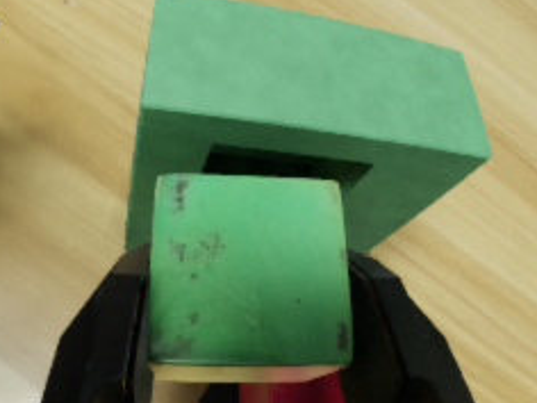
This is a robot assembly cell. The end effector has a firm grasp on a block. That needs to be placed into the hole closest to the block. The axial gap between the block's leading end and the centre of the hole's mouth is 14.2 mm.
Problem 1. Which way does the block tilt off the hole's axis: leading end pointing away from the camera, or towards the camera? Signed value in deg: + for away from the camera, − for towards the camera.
0

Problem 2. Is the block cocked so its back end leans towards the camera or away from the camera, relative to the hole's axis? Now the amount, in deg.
0°

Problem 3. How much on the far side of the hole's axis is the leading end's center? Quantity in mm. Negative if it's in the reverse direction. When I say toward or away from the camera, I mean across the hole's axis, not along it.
-18

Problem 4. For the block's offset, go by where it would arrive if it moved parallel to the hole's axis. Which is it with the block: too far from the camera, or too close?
Too close to the camera, 18 mm.

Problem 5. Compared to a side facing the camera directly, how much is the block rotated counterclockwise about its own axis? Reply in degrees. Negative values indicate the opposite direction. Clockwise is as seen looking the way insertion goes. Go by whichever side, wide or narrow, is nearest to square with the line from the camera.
-7

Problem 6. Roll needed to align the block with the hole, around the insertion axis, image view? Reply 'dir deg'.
cw 8

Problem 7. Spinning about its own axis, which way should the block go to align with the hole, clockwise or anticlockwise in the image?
It should go clockwise.

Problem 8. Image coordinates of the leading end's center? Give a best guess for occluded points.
(240, 212)

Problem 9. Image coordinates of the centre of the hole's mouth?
(273, 191)

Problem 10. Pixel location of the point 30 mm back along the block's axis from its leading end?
(241, 334)

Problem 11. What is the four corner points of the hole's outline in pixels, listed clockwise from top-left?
(212, 143), (376, 164), (315, 226), (185, 214)

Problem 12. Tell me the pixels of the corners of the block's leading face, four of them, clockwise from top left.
(156, 170), (341, 179), (301, 242), (161, 237)

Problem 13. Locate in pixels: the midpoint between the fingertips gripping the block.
(239, 265)

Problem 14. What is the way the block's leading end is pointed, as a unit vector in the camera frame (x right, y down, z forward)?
[0.00, -0.90, 0.44]

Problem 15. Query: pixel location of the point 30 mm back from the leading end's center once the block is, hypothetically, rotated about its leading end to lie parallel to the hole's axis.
(240, 334)

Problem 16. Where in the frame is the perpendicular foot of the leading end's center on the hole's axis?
(274, 237)

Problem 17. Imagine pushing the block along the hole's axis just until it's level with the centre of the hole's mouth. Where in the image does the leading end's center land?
(239, 161)
